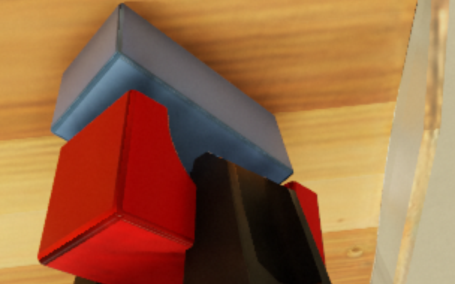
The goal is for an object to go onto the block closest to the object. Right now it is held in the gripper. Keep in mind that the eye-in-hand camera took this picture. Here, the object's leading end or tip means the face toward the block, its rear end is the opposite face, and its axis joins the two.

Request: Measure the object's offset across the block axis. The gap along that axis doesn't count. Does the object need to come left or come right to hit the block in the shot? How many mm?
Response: Left, 4 mm
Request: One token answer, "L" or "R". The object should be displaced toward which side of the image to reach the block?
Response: L
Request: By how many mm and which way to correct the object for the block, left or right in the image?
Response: 4 mm left
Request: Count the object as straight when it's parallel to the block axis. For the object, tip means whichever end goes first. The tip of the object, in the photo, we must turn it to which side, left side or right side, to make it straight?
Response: left
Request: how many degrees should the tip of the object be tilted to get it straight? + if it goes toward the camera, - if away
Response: -15.0°
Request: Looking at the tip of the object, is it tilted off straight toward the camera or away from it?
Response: Toward
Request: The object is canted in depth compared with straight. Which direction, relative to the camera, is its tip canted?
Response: Toward the camera
